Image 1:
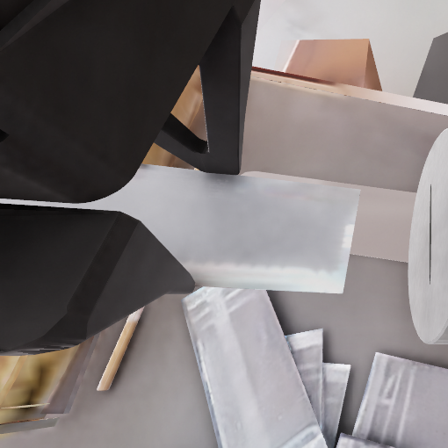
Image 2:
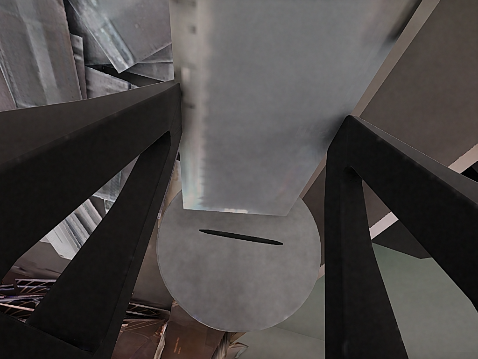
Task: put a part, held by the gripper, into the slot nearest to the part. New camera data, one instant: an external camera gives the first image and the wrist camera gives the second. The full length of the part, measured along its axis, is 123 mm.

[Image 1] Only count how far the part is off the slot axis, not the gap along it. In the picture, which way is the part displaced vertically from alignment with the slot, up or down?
Down

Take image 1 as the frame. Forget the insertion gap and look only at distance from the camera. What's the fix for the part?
Move it away from the camera.

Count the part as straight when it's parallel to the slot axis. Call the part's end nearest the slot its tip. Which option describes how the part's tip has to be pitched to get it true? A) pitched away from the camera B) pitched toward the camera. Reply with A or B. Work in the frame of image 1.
A
